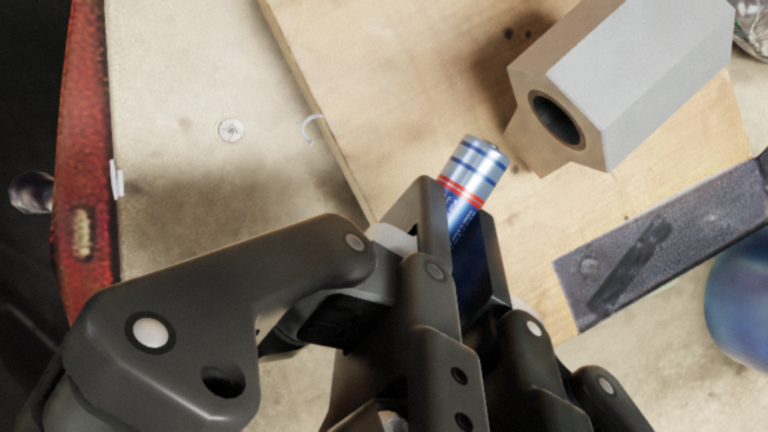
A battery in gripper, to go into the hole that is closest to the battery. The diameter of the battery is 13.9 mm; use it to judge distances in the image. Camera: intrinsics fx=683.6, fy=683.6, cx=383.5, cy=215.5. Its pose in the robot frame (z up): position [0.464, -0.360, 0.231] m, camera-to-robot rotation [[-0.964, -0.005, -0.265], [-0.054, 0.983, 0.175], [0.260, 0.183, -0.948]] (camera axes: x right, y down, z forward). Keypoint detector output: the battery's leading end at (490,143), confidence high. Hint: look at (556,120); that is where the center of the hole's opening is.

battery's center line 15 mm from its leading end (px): (459,192)
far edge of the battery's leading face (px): (488,145)
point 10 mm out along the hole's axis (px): (528,145)
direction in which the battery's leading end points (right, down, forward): [0.53, -0.84, -0.05]
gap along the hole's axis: 17.7 mm
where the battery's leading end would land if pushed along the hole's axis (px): (541,98)

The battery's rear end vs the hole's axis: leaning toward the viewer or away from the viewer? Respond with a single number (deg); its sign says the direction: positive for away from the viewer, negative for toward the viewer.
7.8

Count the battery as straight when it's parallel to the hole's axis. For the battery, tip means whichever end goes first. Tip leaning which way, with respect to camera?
Toward the camera.

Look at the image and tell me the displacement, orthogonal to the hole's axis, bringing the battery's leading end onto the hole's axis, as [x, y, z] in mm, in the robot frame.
[-5.2, 5.6, -0.4]

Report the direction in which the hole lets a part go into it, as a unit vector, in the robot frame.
[-0.73, -0.68, 0.00]

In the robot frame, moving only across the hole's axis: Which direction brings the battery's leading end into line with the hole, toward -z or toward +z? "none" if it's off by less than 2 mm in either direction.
none

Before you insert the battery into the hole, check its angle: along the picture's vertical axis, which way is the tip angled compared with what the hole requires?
Up

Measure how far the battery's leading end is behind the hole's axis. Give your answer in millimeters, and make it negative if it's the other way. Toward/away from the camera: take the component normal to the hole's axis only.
-3.1

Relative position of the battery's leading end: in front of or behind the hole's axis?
in front

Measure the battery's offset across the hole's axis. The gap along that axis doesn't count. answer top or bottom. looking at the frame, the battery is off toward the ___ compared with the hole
top

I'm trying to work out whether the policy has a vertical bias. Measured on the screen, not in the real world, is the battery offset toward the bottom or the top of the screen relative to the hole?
Top

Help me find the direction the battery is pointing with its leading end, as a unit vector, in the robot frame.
[-0.50, -0.87, 0.03]
